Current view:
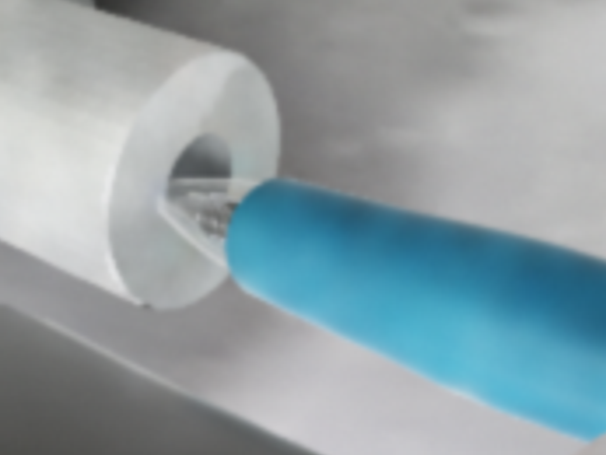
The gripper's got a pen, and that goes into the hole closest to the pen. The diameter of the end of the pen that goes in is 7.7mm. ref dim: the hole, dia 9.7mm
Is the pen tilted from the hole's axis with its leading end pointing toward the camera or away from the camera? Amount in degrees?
17 degrees away
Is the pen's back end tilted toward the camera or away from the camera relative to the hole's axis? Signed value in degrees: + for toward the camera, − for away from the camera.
+17
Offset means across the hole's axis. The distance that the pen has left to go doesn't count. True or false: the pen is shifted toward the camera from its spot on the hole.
True
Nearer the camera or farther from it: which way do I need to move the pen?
Farther from it.
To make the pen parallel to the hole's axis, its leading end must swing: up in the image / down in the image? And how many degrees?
0 degrees
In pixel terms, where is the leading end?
[172, 198]
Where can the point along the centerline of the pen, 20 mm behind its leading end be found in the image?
[318, 253]
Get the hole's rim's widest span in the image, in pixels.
103
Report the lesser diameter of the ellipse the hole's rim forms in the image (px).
60
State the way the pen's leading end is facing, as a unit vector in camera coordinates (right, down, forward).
[-0.76, -0.12, 0.64]
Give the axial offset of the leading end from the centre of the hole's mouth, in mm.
2
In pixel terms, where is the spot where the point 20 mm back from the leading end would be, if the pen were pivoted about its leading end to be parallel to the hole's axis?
[360, 269]
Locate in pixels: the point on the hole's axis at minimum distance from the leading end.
[216, 189]
